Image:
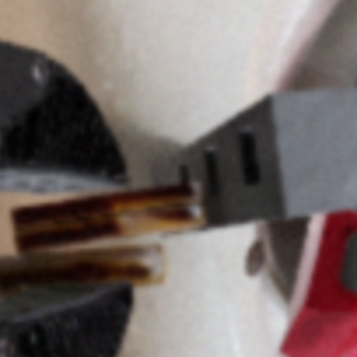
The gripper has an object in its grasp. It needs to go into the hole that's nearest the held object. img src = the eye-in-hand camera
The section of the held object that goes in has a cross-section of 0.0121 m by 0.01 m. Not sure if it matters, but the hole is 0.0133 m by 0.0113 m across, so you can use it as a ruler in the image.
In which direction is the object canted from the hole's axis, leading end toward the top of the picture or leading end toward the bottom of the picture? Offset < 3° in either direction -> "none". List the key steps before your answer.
Leading end at (200, 204)
50 mm back along its center line: (26, 229)
If it were straight, that would be at (26, 232)
The difference has a component of 2.1 px toward the top of the picture
At about 3.67 px/mm, that's 2.1 / 3.67 = 0.6 mm
Its tail end leans asin(0.6 / 50) = 1° that way, so its leading end points toward the bottom of the picture
So: none
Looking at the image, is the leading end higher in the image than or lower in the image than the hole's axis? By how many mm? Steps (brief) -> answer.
Leading end at (200, 204), hole at (211, 172)
Gap along the axis ≈ 2.5 mm
Pushed straight in, it lands at (208, 203)
Its miss has a component of 30.7 px toward the bottom of the picture
Scale that way ≈ 3.53 px/mm
Offset = 30.7 / 3.53 = 8.7 mm
So: lower, 8.7 mm
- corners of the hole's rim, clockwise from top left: (203, 151), (213, 145), (220, 194), (209, 197)
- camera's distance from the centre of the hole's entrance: 20.9 cm
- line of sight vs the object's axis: 77°
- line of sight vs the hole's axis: 75°
